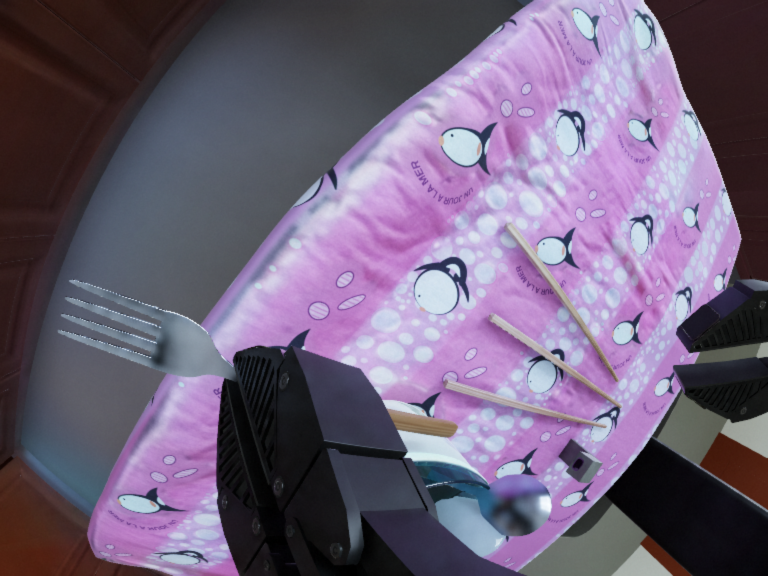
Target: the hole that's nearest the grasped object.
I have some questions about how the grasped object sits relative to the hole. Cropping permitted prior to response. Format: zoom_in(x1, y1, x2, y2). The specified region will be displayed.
zoom_in(410, 320, 640, 550)
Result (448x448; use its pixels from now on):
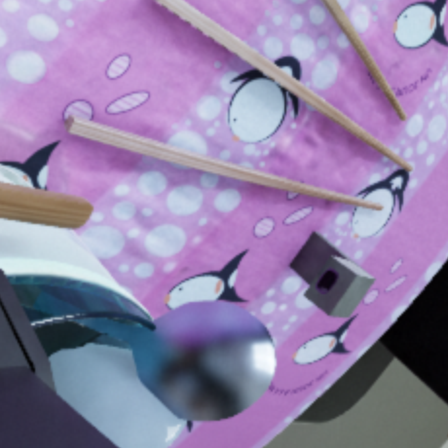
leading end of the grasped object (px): (84, 214)
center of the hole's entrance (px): (327, 281)
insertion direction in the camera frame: [0.78, 0.46, 0.43]
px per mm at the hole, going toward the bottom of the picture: 1.9
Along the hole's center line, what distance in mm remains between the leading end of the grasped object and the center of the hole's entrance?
Can't tell exactly from this far: about 185 to 224 mm. A closer look would settle it.
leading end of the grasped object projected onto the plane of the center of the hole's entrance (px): (330, 280)
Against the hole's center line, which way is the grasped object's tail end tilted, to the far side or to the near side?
near side
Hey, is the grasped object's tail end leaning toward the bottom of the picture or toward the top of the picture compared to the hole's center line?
down
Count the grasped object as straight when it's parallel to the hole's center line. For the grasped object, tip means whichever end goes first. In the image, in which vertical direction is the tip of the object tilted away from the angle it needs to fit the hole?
Up
